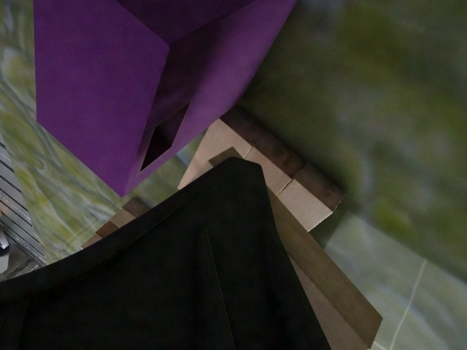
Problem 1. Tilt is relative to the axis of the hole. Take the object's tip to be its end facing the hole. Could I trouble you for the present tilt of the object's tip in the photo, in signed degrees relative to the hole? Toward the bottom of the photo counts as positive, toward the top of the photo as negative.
-8°
